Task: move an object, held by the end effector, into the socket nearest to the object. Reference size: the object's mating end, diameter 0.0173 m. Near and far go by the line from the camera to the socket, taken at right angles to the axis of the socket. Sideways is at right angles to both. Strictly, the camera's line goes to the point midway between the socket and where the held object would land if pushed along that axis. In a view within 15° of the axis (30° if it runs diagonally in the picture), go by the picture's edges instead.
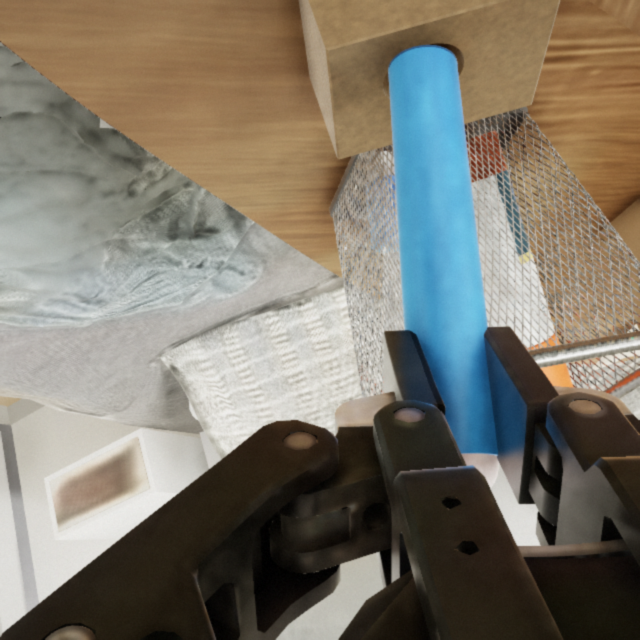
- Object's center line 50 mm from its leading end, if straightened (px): x=492, y=236
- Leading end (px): x=422, y=67
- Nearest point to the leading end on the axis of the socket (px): x=432, y=96
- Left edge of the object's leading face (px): x=389, y=76
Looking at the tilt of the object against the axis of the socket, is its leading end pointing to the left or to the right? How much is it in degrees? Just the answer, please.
Right, 14 degrees
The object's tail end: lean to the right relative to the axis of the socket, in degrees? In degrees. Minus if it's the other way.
-14
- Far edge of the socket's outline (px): x=432, y=98
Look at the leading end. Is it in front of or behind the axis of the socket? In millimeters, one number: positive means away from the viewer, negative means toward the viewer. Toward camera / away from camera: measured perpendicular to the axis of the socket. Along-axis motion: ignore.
-13
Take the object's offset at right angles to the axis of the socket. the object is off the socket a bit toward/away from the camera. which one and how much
toward, 13 mm
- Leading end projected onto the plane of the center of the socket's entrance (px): x=413, y=45
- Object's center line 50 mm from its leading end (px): x=438, y=251
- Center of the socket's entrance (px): x=423, y=75
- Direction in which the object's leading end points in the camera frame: [-0.03, -0.95, 0.32]
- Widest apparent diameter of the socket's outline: 88 px
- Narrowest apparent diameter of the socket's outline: 51 px
